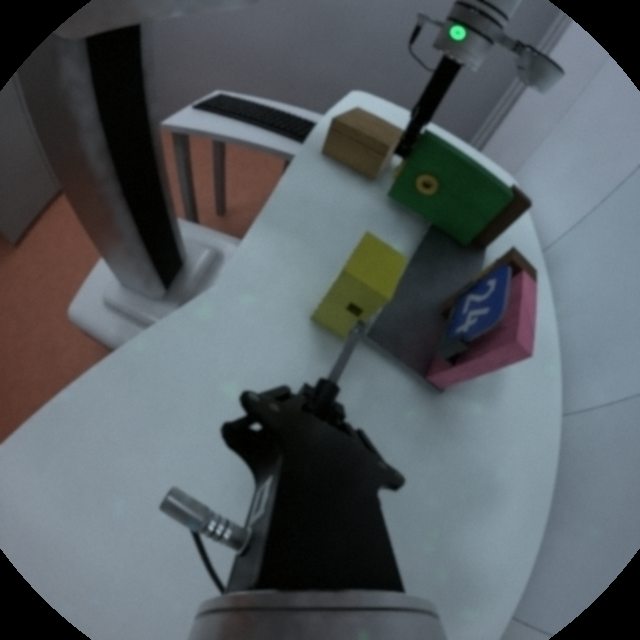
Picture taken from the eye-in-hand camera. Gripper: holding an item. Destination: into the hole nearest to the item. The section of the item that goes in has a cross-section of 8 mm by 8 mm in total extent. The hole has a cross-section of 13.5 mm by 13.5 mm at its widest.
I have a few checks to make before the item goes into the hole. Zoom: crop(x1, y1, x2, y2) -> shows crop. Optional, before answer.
crop(320, 300, 420, 400)
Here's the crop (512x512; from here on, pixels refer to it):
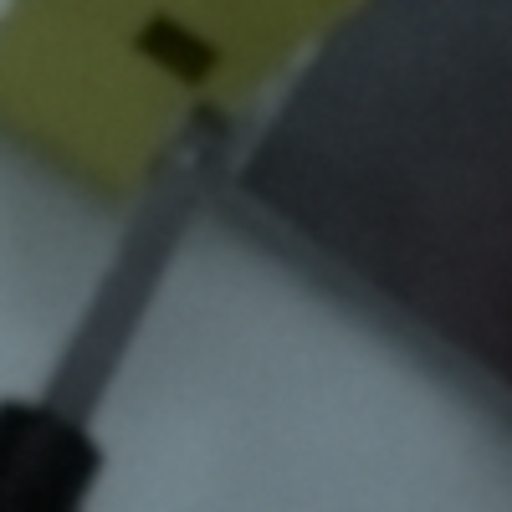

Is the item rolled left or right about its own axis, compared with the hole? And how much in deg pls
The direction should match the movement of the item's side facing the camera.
Can't tell exactly from this view: somewhere between 35.0° left and 9.0° right. A closer look or another angle would help.

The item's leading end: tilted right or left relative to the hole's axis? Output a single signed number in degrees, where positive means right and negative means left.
-0.3
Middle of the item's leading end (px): (210, 110)
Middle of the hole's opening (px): (178, 51)
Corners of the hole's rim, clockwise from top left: (158, 10), (231, 57), (197, 90), (127, 45)
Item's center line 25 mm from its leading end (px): (145, 240)
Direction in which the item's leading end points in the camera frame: [0.45, -0.75, 0.48]
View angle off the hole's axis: 57.6°
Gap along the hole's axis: 7.3 mm
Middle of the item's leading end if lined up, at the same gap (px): (159, 86)
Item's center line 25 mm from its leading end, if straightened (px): (143, 242)
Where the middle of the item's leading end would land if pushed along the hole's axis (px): (227, 75)
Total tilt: 1.6°
